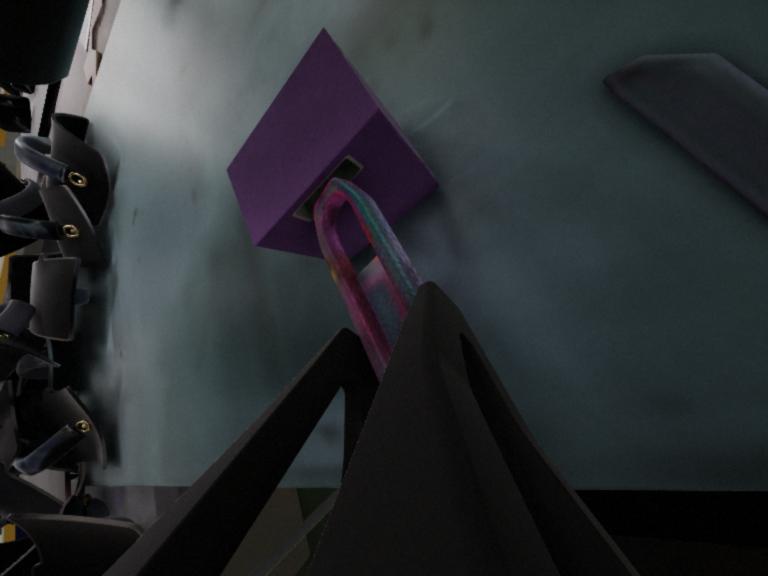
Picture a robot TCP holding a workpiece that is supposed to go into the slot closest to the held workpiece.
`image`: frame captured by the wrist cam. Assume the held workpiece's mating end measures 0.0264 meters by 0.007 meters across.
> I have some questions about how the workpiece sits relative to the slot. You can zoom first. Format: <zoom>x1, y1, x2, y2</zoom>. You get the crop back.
<zoom>210, 110, 440, 340</zoom>
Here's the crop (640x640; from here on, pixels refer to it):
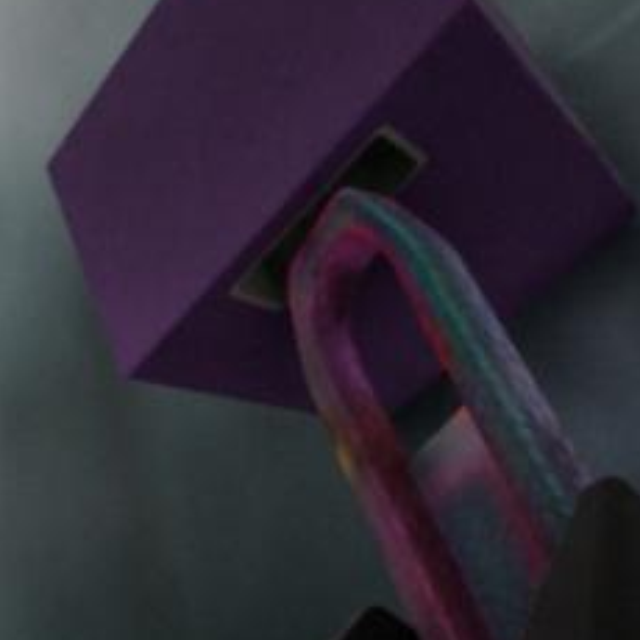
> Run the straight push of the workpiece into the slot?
Not yet. Twist the workpiece 13.6° clockwise, as seen from its back end. Then push it straight in.
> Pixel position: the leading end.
(332, 235)
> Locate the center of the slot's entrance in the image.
(325, 228)
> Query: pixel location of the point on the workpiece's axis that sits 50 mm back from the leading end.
(508, 577)
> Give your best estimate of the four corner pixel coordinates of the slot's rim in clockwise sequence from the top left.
(378, 132), (421, 164), (282, 305), (234, 288)
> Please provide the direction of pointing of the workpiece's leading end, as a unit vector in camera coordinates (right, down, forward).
[-0.44, -0.85, 0.30]
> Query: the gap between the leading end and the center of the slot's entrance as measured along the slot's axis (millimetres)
1.2 mm
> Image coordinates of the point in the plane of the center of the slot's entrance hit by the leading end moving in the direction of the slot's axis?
(329, 228)
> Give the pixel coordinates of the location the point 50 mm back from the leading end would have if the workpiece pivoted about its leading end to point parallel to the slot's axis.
(508, 578)
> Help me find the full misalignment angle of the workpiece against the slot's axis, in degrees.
0.4°
